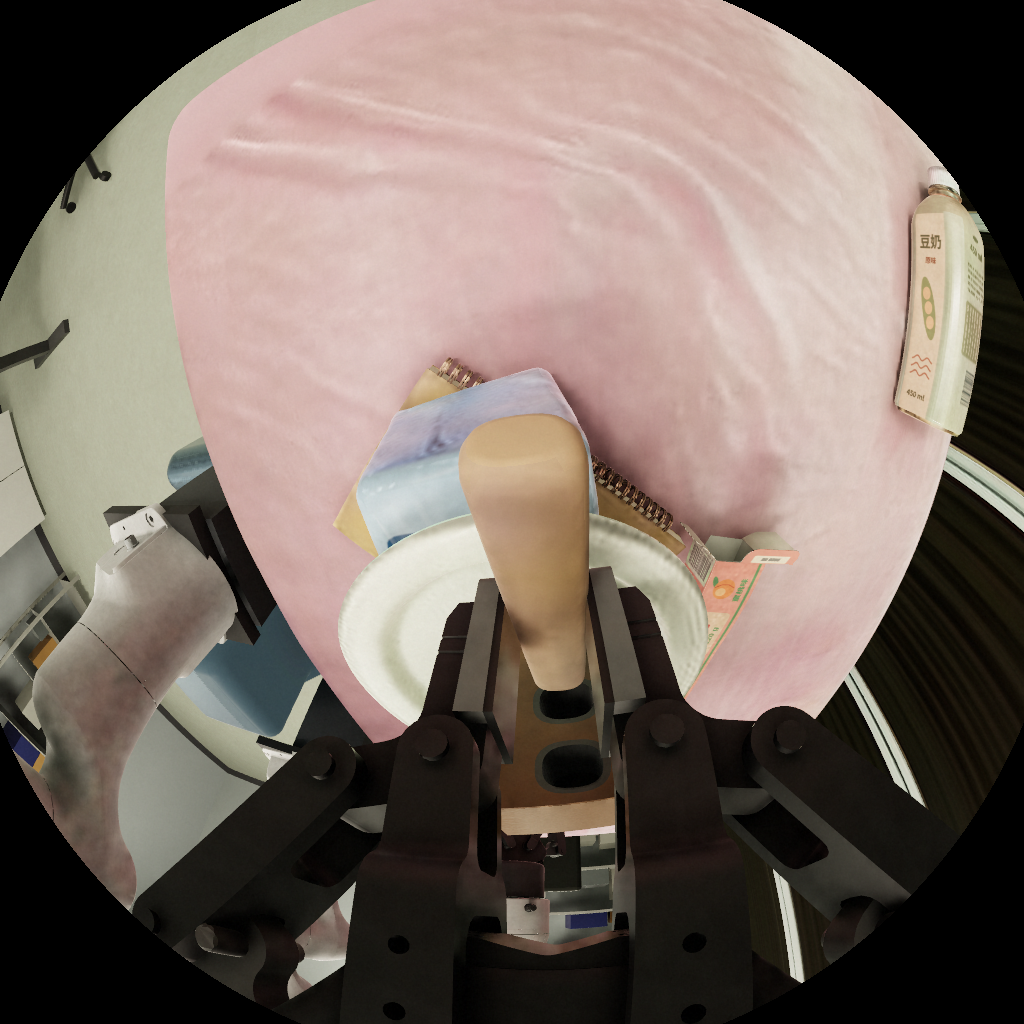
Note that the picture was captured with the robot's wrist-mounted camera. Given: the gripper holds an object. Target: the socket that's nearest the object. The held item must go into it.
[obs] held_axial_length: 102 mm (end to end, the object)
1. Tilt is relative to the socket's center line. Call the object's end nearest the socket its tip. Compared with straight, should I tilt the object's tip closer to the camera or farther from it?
Closer to the camera.

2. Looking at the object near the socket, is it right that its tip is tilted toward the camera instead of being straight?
No

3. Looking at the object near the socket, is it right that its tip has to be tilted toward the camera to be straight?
Yes

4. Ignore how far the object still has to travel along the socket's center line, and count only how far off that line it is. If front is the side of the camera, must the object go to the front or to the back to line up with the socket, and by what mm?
To the back, 2 mm.

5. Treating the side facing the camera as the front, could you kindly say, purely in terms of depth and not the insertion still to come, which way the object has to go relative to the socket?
Toward the back
